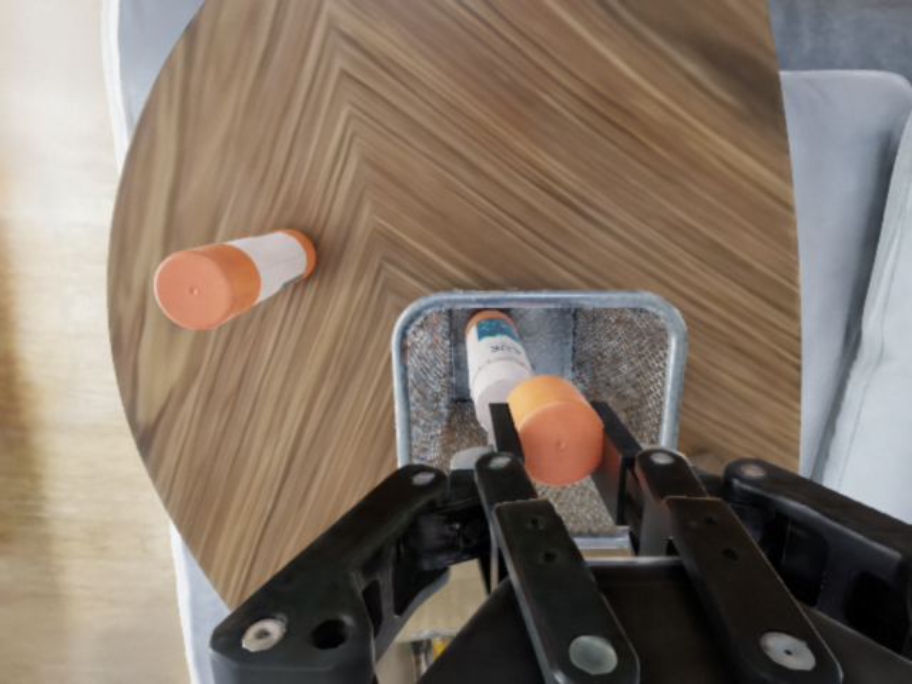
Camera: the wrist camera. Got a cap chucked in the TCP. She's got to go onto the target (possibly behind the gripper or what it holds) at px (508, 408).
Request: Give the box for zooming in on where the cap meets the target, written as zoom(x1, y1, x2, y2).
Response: zoom(430, 270, 650, 490)
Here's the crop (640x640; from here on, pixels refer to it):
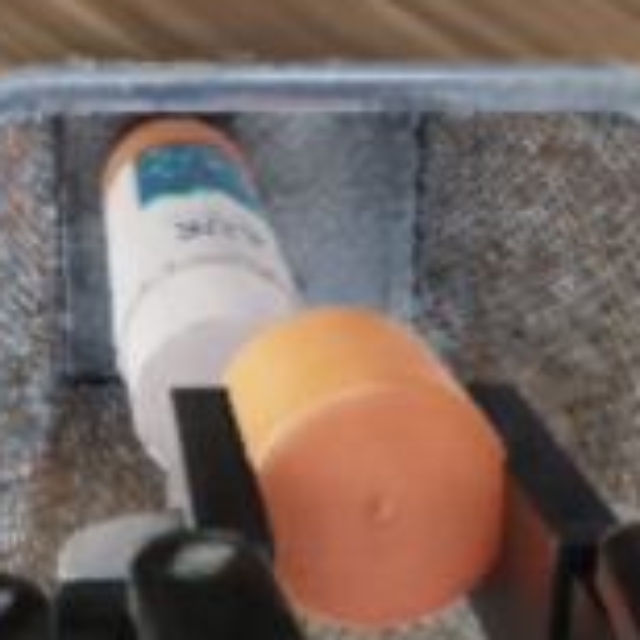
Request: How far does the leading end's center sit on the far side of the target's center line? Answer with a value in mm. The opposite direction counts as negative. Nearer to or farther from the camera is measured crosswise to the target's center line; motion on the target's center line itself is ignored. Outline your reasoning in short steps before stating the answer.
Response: Leading end at (331, 420), target at (227, 404)
Gap along the axis ≈ 15.0 mm
Pushed straight on, it lands at (310, 369)
Its miss has a component of 8.5 px towards the camera
Scale that way ≈ 7.31 px/mm
Offset = 8.5 / 7.31 = 1.2 mm
Answer: -1.2
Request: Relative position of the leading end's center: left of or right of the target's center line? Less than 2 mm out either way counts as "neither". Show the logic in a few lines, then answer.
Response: Leading end at (331, 420), target at (227, 404)
Gap along the axis ≈ 15.0 mm
Pushed straight on, it lands at (310, 369)
Its miss has a component of 89.8 px right
Scale that way ≈ 8.02 px/mm
Offset = 89.8 / 8.02 = 11.2 mm
Answer: right
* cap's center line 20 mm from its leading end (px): (369, 491)
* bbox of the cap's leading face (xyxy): [210, 305, 451, 532]
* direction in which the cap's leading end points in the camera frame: [-0.02, -0.22, 0.98]
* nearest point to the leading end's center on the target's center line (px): (240, 457)
